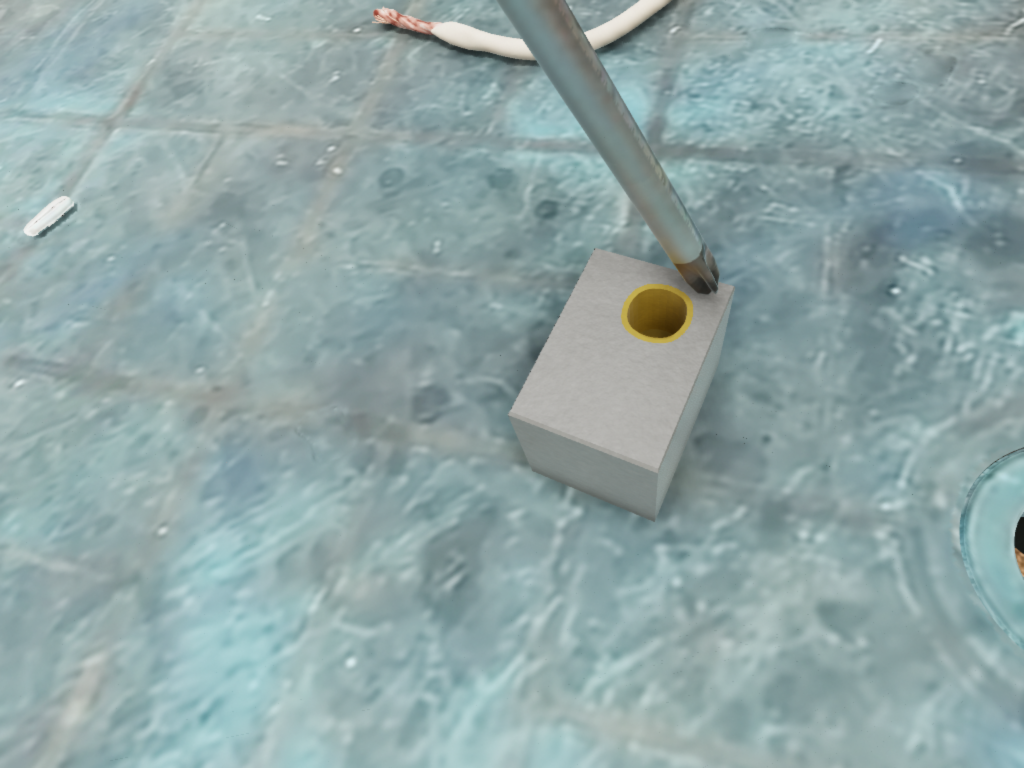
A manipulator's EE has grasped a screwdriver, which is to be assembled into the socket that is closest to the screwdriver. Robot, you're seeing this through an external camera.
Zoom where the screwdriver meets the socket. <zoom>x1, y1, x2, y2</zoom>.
<zoom>600, 190, 850, 440</zoom>
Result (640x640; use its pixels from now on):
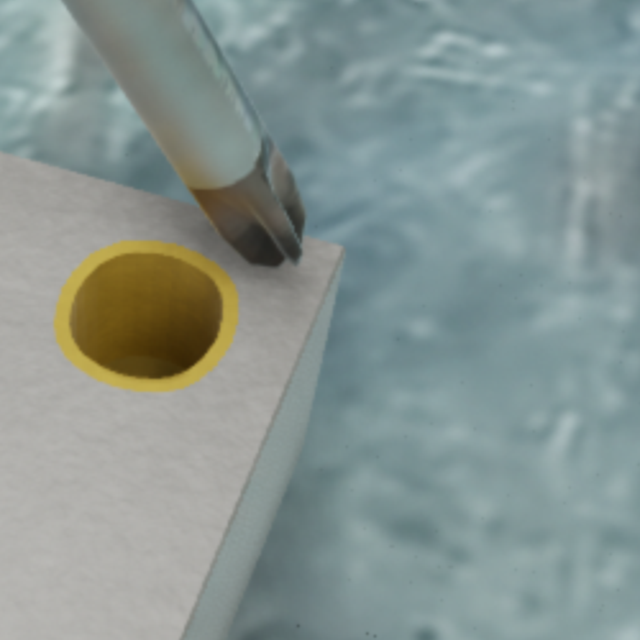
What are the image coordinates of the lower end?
x=288, y=257
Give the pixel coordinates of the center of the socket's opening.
x=145, y=314
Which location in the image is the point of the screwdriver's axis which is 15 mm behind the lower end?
x=211, y=132
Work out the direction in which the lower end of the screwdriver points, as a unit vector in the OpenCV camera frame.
[0.54, 0.40, 0.74]
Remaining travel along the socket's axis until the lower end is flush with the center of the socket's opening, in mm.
1.7 mm
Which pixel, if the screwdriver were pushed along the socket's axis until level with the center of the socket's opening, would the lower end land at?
x=286, y=271
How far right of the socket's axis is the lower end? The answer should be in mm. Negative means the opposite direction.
9.0
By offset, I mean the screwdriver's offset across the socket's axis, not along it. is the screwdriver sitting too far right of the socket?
yes
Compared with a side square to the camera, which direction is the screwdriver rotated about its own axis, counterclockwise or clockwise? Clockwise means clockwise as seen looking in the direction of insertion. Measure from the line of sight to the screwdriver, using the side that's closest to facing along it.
clockwise
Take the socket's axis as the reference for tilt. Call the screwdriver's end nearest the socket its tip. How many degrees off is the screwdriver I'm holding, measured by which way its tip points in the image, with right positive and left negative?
23°
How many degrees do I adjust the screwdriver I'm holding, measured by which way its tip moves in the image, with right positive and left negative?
-23°
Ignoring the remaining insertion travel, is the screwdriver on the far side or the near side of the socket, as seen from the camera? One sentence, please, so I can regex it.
It is on the far side.
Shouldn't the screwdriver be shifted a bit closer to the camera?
Yes
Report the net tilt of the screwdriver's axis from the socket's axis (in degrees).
23 degrees
